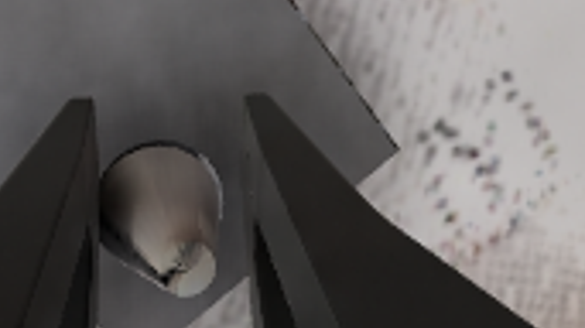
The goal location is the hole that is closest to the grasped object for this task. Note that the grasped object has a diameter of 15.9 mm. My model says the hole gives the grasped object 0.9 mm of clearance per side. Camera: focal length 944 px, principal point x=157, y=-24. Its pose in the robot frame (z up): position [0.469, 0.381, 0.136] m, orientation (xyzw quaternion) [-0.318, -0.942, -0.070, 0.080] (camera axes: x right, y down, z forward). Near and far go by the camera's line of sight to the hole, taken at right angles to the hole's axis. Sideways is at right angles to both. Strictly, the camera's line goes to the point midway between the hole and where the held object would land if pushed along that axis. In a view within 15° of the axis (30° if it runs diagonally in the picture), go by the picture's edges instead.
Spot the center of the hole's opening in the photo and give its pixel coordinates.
x=158, y=205
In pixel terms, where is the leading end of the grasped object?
x=156, y=208
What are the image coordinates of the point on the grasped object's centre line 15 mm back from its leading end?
x=183, y=257
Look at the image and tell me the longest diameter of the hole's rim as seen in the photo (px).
135 px
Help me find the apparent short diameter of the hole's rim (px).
126 px
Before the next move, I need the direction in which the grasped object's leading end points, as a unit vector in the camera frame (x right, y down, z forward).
[-0.19, -0.11, 0.97]
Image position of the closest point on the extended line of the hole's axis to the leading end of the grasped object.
x=171, y=227
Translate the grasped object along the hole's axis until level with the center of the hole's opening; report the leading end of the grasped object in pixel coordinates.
x=144, y=188
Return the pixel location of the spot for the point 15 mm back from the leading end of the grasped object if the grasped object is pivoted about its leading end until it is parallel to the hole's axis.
x=183, y=253
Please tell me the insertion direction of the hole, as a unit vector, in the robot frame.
[0.00, 0.00, -1.00]
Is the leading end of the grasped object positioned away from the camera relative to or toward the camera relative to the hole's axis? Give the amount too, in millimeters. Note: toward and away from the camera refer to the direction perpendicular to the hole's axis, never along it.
Toward, 3.1 mm
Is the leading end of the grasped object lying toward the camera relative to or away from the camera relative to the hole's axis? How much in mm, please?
Toward, 3.1 mm
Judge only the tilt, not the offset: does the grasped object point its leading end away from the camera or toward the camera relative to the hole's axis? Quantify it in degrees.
Toward, 2 degrees
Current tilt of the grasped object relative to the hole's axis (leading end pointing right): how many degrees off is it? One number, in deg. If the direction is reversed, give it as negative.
1
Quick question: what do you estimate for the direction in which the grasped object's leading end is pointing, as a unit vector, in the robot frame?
[-0.02, -0.02, -1.00]
